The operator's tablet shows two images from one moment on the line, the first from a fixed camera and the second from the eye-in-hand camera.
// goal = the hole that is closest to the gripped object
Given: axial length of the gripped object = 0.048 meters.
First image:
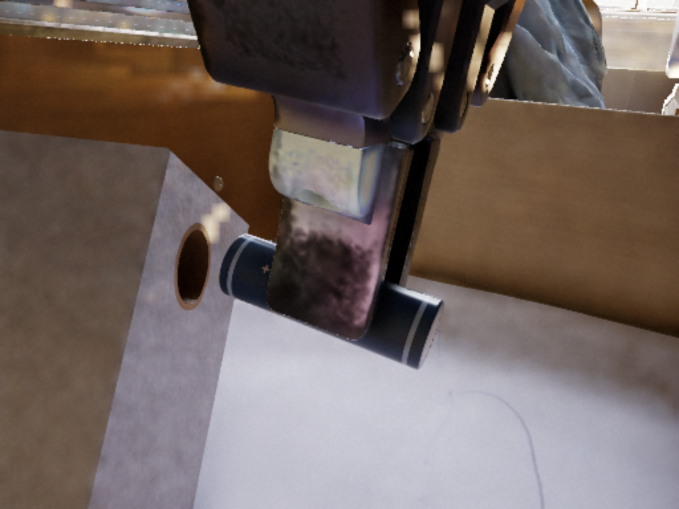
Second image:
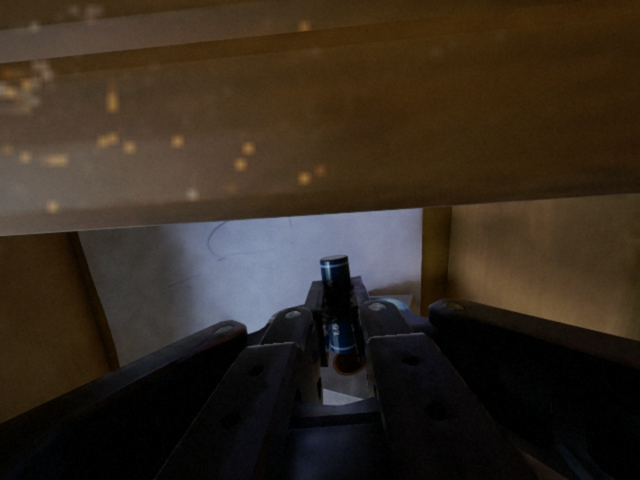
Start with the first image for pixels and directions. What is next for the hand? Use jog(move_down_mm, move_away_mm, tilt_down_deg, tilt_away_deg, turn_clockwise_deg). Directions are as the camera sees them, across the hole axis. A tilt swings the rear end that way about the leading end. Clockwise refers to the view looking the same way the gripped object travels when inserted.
jog(2.3, 0.5, -11, 9, 0)
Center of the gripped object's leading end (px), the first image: [232, 263]
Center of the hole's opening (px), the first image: [193, 267]
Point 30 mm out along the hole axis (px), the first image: [320, 285]
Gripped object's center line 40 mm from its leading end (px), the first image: [395, 323]
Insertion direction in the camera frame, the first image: [-0.98, -0.13, 0.16]
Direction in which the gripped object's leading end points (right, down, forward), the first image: [-0.90, -0.31, 0.32]
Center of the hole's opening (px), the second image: [350, 359]
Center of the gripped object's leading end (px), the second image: [344, 348]
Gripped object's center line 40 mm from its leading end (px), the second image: [334, 272]
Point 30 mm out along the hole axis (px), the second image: [331, 311]
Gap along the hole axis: 9.2 mm
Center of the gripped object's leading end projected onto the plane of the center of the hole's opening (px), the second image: [350, 362]
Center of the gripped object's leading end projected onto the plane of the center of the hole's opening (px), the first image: [194, 257]
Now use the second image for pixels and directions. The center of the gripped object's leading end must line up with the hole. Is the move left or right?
Right
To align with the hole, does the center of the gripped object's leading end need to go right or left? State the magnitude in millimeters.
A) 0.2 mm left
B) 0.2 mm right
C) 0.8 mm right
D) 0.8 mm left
C
